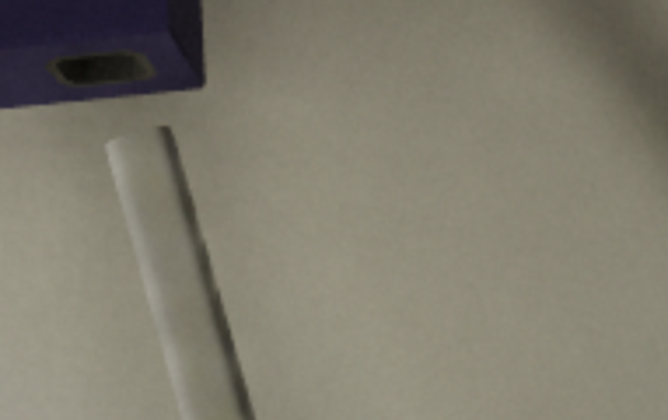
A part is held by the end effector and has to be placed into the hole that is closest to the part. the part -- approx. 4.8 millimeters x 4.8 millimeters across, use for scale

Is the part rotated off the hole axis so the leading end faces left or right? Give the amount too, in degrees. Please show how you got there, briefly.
Leading end at (140, 143)
10 mm back along its center line: (177, 272)
If it were straight, that would be at (146, 280)
The difference has a component of 31.1 px right
At about 14.29 px/mm, that's 31.1 / 14.29 = 2.2 mm
Its back end leans asin(2.2 / 10) = 13° that way, so its leading end points left
Answer: 13° left
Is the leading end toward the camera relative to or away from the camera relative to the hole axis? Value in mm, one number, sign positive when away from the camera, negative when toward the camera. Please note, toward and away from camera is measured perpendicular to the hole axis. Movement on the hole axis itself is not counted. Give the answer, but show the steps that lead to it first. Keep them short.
Leading end at (140, 143), hole at (101, 69)
Gap along the axis ≈ 5.1 mm
Pushed straight in, it lands at (137, 75)
Its miss has a component of 8.1 px away from the camera
Scale that way ≈ 4.28 px/mm
Offset = 8.1 / 4.28 = 1.9 mm
Answer: 1.9
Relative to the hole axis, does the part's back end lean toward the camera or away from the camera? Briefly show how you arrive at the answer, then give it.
If it were straight, the part would be seen about 74° from end-on
It's seen about 69° from end-on
Its back end leans 74 - 69 = 5° toward the camera, so its leading end points away from the camera
Answer: toward
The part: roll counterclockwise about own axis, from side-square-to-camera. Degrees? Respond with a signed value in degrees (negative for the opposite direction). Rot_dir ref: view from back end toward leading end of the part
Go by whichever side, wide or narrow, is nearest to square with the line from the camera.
5
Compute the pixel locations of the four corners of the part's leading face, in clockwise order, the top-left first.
(102, 142), (167, 122), (178, 143), (115, 163)
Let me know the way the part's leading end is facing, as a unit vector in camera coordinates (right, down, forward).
[-0.25, -0.88, 0.41]
